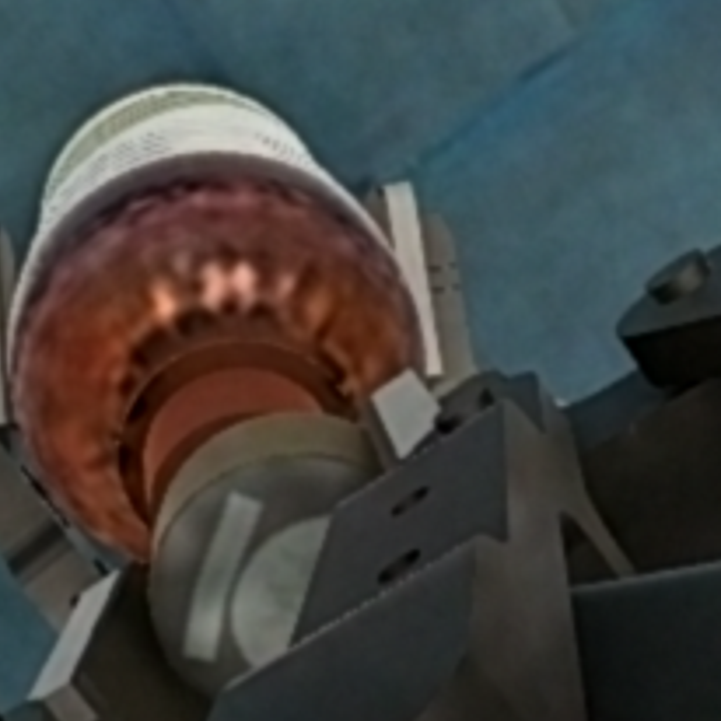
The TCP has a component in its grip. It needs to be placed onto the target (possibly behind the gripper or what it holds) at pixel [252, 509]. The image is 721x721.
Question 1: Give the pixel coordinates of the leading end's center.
(297, 548)

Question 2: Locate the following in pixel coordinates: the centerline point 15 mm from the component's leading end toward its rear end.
(299, 593)

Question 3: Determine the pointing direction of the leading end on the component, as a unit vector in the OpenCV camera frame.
[-0.05, -0.02, 1.00]

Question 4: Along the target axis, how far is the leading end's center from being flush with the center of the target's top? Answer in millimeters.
15 mm

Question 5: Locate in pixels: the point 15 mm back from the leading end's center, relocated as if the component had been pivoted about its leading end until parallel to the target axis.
(317, 614)

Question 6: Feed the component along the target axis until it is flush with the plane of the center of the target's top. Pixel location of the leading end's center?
(280, 493)

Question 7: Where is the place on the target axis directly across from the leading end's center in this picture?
(267, 566)

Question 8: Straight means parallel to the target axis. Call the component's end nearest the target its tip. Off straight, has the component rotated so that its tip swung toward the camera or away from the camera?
Away from the camera

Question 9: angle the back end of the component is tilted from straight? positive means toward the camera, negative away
+10°

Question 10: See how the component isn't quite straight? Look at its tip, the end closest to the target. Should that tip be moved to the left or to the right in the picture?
Left

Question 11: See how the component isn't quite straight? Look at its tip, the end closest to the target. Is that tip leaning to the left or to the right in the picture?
Right

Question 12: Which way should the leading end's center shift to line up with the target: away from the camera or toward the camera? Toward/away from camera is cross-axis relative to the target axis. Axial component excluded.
Away
